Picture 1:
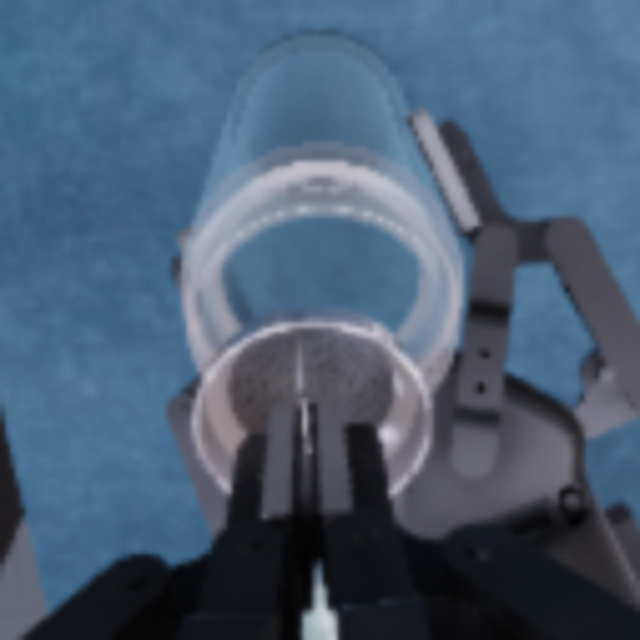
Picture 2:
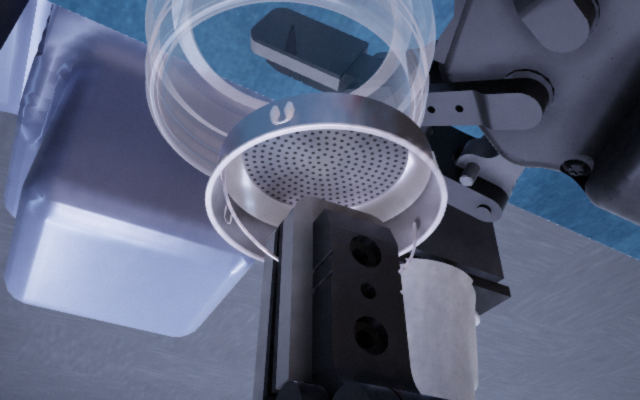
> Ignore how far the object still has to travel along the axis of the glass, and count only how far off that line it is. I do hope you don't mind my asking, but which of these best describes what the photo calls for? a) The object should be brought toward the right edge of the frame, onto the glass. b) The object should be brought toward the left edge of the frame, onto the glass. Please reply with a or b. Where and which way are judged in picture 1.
a
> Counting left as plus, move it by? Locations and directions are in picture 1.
-3 mm
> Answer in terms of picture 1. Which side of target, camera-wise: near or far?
Far.
